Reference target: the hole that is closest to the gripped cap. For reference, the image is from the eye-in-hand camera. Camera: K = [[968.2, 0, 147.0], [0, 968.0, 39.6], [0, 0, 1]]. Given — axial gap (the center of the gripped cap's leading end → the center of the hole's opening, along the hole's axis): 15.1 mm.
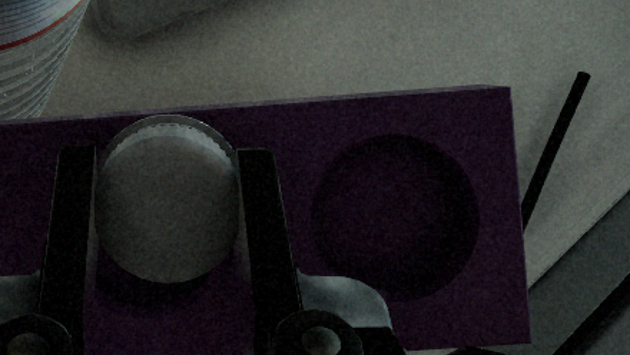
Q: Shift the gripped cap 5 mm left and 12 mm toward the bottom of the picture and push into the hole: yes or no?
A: No. Swing the gripped cap's rear end 6 degrees toward the top of the picture, pivoting on its leading end. Then make that move, and slide it straight in.

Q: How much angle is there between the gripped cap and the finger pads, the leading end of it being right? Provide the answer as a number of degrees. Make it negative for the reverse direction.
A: 2

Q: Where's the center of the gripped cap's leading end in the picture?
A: (169,187)

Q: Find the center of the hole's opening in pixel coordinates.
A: (144,235)

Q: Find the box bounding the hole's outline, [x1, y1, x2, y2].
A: [61, 152, 227, 319]

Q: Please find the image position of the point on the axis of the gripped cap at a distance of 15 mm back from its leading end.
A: (167,209)

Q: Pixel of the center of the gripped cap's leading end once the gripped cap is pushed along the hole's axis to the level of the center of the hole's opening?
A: (170,177)

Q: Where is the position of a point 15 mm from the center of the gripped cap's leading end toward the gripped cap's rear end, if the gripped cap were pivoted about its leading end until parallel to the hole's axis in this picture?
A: (167,199)
